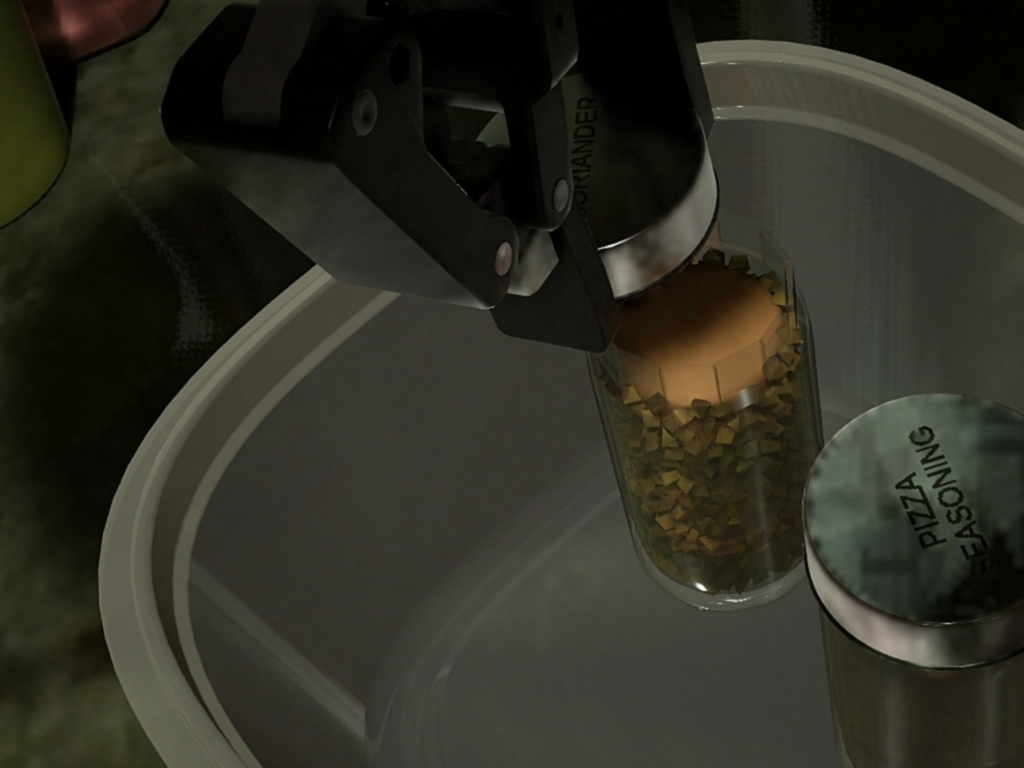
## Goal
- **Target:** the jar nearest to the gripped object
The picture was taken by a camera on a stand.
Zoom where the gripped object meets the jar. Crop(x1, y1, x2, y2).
crop(320, 0, 950, 630)
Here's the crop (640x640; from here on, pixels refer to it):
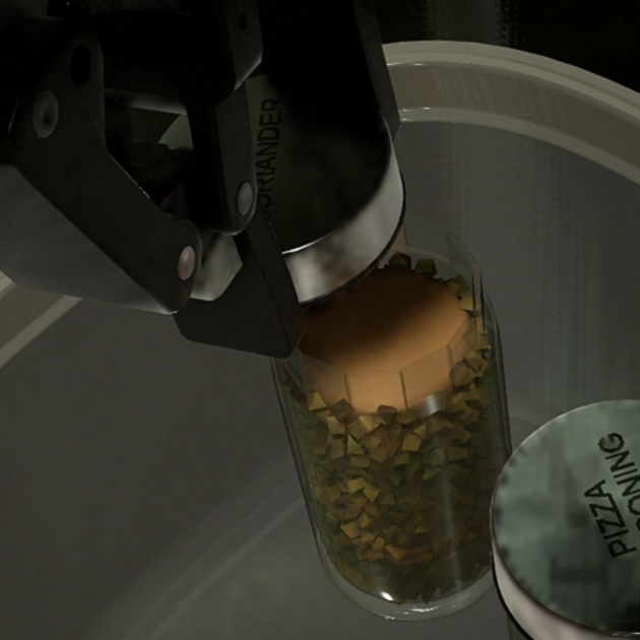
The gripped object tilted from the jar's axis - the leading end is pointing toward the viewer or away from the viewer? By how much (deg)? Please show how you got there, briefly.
If it were straight, the gripped object would be seen about 42° from end-on
It's seen about 43° from end-on
Its top leans 43 - 42 = 1° away from the viewer, so its leading end points toward the viewer
Final answer: toward, 1°
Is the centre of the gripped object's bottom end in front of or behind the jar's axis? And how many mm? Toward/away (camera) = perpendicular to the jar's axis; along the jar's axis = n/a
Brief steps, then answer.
Leading end at [282, 215], jar at [374, 291]
Gap along the axis ≈ 4.7 mm
Pushed straight on, it lands at [286, 232]
Its miss has a component of 75.7 px away from the viewer
Scale that way ≈ 4.34 px/mm
Offset = 75.7 / 4.34 = 17.4 mm
Final answer: behind, 17.4 mm
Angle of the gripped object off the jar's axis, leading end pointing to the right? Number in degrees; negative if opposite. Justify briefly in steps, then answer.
Leading end at [282, 215]
10 mm back along its center line: [271, 178]
If it were straight, that would be at [274, 178]
The difference has a component of 2.7 px to the left
At about 5.75 px/mm, that's 2.7 / 5.75 = 0.5 mm
Its top leans asin(0.5 / 10) = 3° that way, so its leading end points to the right
Final answer: 3
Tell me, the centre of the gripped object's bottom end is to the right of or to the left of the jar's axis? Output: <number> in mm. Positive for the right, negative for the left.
-13.1
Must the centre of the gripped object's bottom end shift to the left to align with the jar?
no
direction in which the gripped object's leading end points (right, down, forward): [0.23, 0.59, 0.78]
